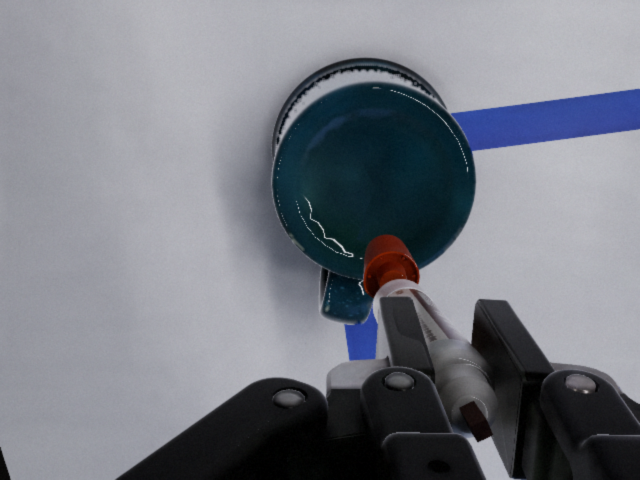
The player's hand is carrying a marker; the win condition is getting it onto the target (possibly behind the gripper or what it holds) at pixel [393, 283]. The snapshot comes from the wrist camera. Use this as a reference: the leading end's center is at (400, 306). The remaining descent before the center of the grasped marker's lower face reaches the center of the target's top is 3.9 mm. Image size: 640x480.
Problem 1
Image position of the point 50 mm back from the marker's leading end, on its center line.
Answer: (425, 343)

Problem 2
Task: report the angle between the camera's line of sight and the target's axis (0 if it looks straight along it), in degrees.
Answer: 23°

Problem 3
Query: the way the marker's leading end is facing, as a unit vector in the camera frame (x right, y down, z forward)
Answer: [-0.02, -0.10, 0.99]

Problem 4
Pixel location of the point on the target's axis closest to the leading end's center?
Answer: (394, 288)

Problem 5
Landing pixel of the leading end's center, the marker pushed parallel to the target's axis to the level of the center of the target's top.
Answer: (399, 301)

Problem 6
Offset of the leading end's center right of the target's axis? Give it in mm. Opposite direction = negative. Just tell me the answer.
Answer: 0.4

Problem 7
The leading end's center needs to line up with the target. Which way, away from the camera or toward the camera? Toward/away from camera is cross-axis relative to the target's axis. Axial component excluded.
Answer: toward

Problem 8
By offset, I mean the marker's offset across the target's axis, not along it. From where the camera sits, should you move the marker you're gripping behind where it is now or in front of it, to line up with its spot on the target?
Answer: In front

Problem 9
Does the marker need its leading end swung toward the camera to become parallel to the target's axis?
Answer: yes

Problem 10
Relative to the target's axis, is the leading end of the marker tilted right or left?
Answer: left
